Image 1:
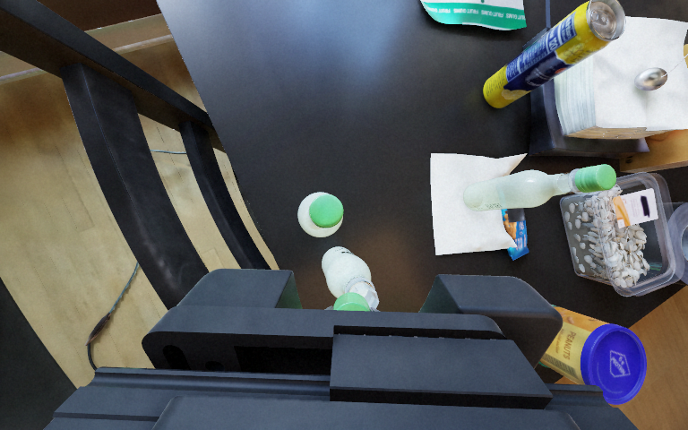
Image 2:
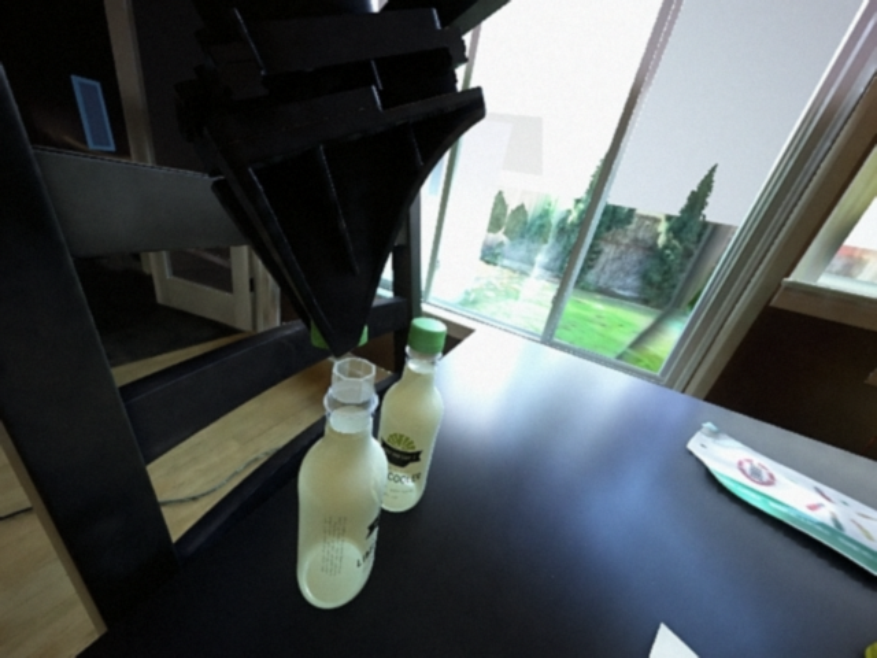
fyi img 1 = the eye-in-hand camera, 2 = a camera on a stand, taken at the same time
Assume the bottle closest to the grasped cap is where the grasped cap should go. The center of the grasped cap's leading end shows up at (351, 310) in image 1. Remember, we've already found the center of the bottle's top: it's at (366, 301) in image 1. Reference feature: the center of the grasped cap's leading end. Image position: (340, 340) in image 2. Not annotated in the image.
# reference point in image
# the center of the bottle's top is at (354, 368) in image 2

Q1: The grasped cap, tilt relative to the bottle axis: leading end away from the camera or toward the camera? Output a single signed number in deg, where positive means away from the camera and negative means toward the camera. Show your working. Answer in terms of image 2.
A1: If it were straight, the grasped cap would be seen about 63° from end-on
It's seen about 72° from end-on
Its tail end leans 72 - 63 = 9° away from the camera, so its leading end points toward the camera
Answer: -9
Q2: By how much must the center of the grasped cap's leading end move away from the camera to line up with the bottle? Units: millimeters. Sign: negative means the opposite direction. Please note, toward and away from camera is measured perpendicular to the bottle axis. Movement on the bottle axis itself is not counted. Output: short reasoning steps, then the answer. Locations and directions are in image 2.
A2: Image 2: leading end at (340, 340), bottle at (354, 368)
Image 1: leading end at (351, 310), bottle at (366, 301)
Let g be the gap along the axis, d the offset away from image 2's camera, and s the offset to the right in image 2
s ≈ -7.9 mm
In image 2 it looks 13.0 mm out along the axis: 0.85 g + 0.53 d + 0.02 s = 13.0
In image 1 it looks -1.7 mm out along the axis: 0.42 g - 0.8 d - 0.42 s = -1.7
Solving: g = 8.7 mm, d = 10.8 mm
Answer: -10.8
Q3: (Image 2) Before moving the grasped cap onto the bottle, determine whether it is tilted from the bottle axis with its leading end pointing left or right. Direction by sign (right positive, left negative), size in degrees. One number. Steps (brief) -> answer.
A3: Leading end at (340, 340)
10 mm back along its center line: (339, 320)
If it were straight, that would be at (341, 322)
The difference has a component of 2.2 px left
At about 2.2 px/mm, that's 2.2 / 2.2 = 1.0 mm
Its tail end leans asin(1.0 / 10) = 6° that way, so its leading end points right
Answer: 6
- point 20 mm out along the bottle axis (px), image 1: (374, 312)
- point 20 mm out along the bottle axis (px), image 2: (358, 330)
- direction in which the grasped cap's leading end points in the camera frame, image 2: [-0.06, 0.96, 0.27]
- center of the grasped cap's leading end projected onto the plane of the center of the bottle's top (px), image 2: (339, 356)
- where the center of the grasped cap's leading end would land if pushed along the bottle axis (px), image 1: (348, 305)
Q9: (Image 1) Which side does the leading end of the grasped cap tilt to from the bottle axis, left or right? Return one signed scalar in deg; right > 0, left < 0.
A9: 10
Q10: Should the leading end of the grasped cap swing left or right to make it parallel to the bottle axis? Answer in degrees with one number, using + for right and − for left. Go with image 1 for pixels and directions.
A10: -10
